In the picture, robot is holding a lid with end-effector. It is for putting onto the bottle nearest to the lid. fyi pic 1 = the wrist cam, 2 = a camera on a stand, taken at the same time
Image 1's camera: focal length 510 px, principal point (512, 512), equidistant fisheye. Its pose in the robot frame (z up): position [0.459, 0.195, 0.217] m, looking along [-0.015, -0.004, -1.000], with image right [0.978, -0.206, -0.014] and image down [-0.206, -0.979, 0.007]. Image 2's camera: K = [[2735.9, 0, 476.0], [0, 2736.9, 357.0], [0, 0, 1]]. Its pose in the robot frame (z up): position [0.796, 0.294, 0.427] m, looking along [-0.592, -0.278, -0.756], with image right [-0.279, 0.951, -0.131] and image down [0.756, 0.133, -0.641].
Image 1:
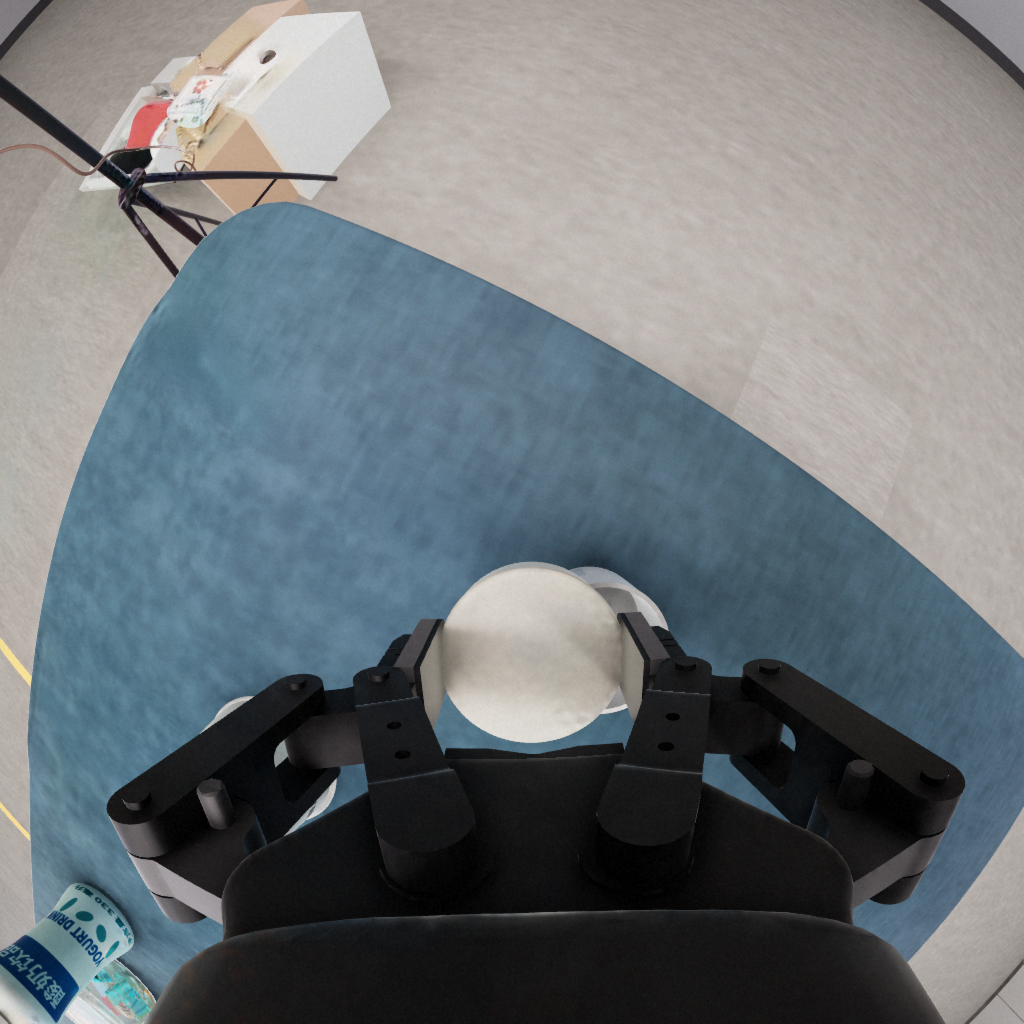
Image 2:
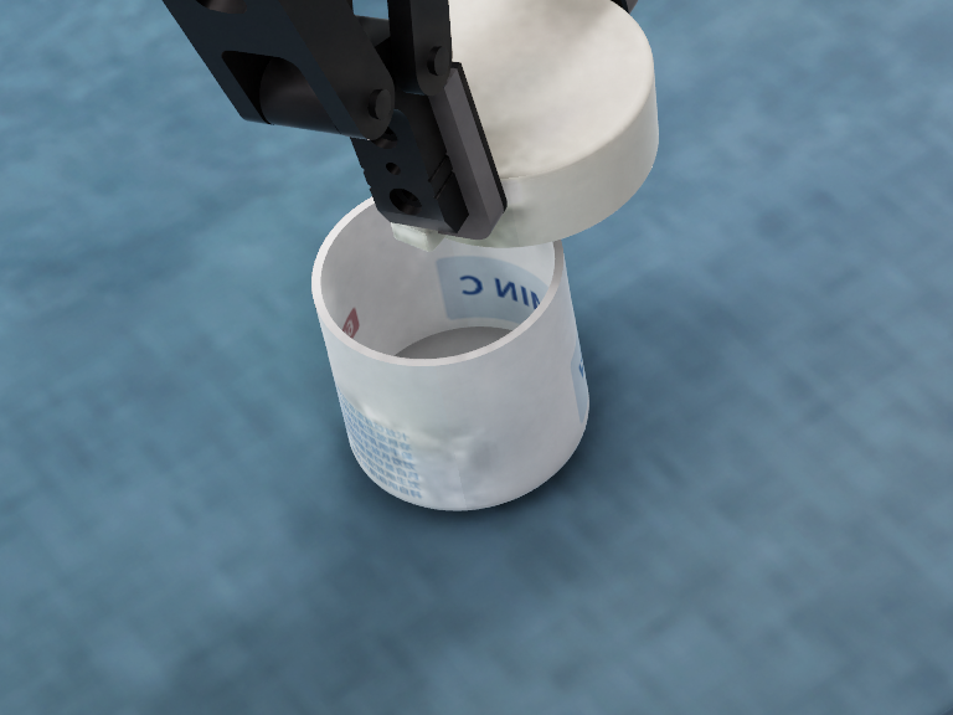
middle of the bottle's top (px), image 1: (603, 650)
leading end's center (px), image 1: (531, 642)
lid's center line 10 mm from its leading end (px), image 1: (531, 651)
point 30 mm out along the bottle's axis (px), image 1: (619, 678)
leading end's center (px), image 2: (520, 148)
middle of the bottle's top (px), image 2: (437, 268)
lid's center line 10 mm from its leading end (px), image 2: (513, 110)
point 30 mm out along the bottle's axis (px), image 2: (413, 158)
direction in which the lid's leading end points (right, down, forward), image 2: [0.14, 0.66, 0.74]
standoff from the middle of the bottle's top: 10.4 mm
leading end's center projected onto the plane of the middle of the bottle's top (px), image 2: (527, 185)
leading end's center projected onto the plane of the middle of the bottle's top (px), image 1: (530, 634)
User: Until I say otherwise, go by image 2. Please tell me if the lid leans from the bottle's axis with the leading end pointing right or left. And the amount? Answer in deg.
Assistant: 1 degree right
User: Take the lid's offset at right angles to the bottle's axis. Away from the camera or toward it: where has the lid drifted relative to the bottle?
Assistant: Away from it
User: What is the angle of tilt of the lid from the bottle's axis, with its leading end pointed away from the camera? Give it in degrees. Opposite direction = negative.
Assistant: -1
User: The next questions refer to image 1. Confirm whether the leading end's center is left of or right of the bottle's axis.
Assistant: left
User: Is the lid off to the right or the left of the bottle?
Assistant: It's off to the left.
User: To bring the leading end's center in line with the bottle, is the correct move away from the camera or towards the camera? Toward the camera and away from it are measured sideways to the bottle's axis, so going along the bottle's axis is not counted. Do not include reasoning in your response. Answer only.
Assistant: away
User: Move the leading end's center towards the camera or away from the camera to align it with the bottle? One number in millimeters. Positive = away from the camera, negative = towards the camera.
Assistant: 14.4
